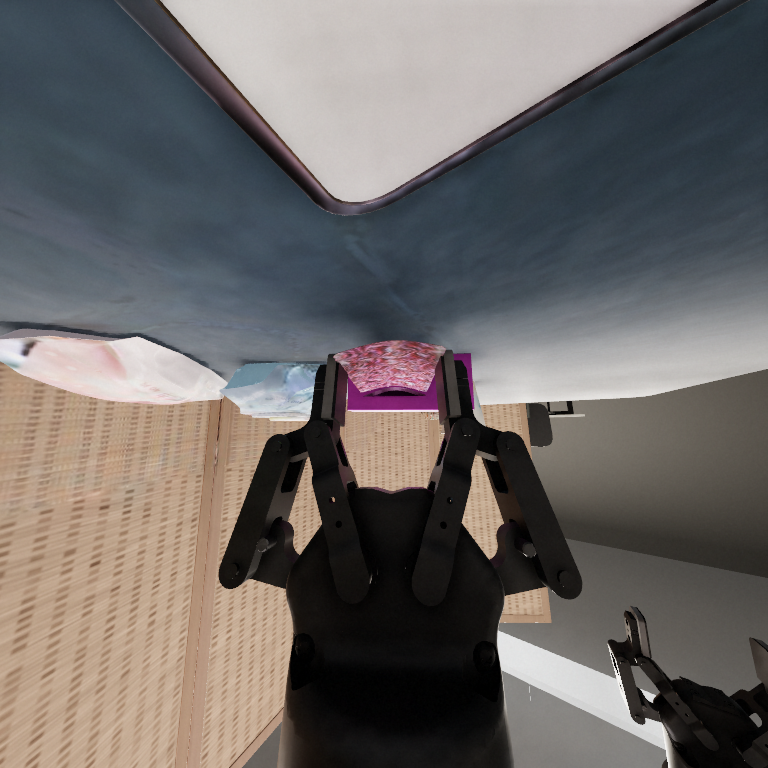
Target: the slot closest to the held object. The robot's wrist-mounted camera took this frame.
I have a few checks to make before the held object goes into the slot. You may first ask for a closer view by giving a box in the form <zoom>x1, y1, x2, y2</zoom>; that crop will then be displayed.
<zoom>320, 290, 450, 420</zoom>
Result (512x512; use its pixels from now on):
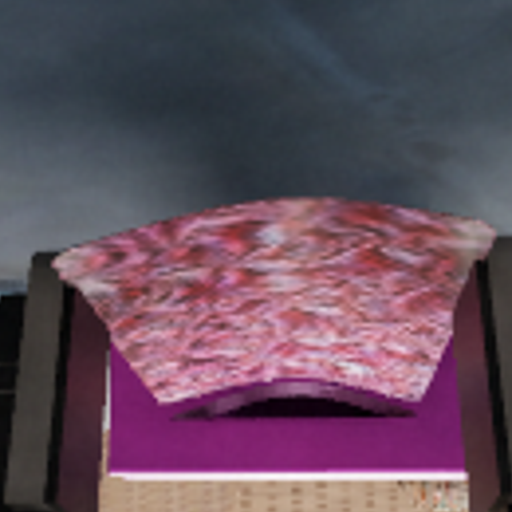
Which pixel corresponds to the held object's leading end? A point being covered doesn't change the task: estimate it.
(289, 390)
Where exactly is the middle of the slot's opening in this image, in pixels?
(292, 400)
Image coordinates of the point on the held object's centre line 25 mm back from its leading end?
(285, 358)
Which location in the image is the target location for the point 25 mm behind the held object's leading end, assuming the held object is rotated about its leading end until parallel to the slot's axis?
(286, 371)
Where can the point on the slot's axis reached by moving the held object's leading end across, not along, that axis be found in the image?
(291, 389)
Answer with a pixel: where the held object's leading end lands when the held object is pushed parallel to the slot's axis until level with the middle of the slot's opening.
(291, 401)
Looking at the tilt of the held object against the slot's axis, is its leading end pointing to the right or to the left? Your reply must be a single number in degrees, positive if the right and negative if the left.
0
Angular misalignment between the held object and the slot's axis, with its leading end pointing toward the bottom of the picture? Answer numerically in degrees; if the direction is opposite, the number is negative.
6
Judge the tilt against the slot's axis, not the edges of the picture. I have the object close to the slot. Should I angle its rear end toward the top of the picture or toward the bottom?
Bottom
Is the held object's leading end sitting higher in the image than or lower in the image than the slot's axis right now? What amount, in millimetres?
0.2 mm lower
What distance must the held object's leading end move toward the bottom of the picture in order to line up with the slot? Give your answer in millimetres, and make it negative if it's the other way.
-0.2
